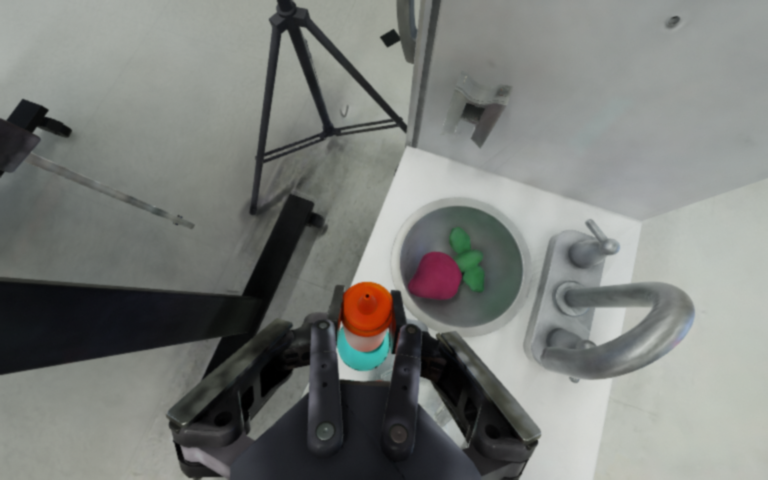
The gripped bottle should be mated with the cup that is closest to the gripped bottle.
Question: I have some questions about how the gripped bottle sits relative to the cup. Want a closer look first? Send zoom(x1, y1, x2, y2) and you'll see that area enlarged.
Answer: zoom(290, 250, 460, 420)
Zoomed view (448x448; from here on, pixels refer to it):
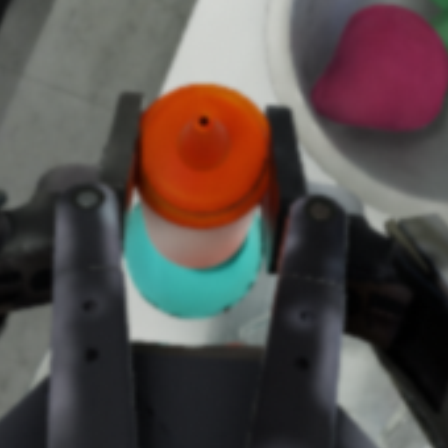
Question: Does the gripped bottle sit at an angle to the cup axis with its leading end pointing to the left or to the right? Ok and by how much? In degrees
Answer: left, 5.1 degrees
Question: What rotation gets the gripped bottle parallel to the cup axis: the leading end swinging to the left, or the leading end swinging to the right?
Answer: right
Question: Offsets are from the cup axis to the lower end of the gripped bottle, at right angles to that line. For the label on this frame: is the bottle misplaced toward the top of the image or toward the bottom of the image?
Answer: Top
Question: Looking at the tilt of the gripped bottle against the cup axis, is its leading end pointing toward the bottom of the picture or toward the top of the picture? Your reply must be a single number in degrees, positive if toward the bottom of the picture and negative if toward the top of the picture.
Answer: +13.5
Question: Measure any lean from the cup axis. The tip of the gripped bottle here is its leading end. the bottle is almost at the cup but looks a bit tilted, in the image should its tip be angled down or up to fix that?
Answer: its tip should be angled up.
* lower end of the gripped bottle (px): (197, 213)
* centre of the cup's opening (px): (193, 244)
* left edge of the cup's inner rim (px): (126, 243)
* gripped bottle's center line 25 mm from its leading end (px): (199, 199)
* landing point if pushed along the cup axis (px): (199, 212)
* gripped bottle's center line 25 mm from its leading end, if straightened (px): (191, 219)
